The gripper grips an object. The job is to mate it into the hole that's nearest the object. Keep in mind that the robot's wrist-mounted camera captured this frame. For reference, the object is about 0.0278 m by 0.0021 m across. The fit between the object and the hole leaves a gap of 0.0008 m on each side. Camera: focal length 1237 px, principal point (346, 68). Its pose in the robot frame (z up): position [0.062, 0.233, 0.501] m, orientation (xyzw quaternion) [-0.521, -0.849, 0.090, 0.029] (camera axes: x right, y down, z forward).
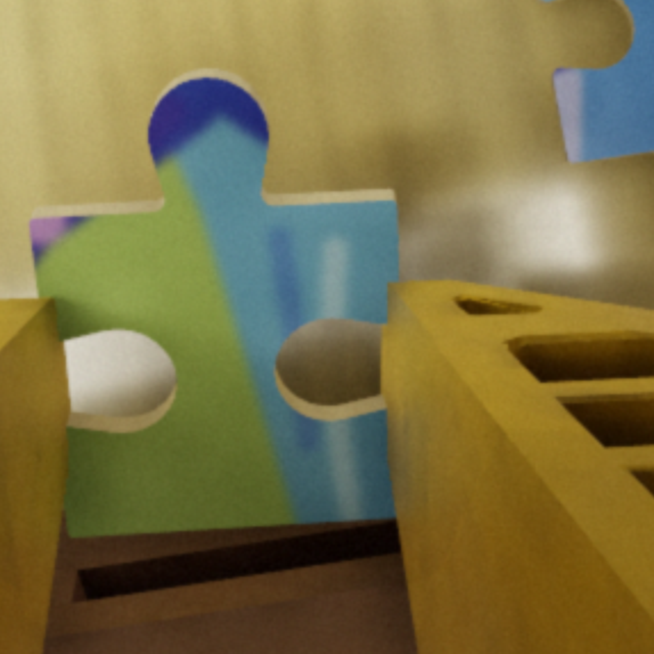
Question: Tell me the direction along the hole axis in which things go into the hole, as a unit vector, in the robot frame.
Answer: [0.68, 0.48, -0.56]
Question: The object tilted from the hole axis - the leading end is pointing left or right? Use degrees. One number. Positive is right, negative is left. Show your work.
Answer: Leading end at (237, 519)
30 mm back along its center line: (213, 193)
If it were straight, that would be at (164, 211)
The difference has a component of 52.0 px right
At about 13.41 px/mm, that's 52.0 / 13.41 = 3.9 mm
Its rear end leans asin(3.9 / 30) = 7° that way, so its leading end points left
Final answer: -7
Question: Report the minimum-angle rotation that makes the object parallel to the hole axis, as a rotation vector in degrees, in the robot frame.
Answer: [1, 6, 6]
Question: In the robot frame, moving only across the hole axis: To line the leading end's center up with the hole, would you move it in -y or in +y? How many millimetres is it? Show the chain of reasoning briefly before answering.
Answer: Move right ≈ -0.3 mm, along [-0.66, 0.73, -0.17]
Move away from the camera ≈ 0.5 mm, along [-0.33, -0.48, -0.81]
y: -0.3 × 0.73 + 0.5 × -0.48 = -0.5 mm
Final answer: -y, 0.5 mm
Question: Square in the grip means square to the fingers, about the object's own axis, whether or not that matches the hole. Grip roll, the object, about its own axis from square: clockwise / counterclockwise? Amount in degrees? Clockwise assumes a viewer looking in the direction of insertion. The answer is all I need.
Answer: clockwise, 2 degrees
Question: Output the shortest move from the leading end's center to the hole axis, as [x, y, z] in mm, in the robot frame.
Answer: [0.0, -0.4, -0.4]
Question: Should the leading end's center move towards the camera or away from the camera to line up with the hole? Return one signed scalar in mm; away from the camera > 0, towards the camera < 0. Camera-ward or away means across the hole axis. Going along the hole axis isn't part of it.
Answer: 0.5
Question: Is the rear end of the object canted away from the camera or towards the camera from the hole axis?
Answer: away
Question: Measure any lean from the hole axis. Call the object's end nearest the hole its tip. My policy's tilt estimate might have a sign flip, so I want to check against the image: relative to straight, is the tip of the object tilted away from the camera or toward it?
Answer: The tip is tilted toward the camera.
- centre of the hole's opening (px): (243, 560)
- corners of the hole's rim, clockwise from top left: (77, 570), (410, 518), (415, 550), (71, 603)
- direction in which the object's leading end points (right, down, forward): [0.03, 0.95, 0.33]
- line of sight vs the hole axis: 47 degrees
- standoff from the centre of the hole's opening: 5.0 mm
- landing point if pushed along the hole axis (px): (247, 563)
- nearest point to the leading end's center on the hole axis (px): (233, 516)
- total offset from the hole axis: 0.6 mm
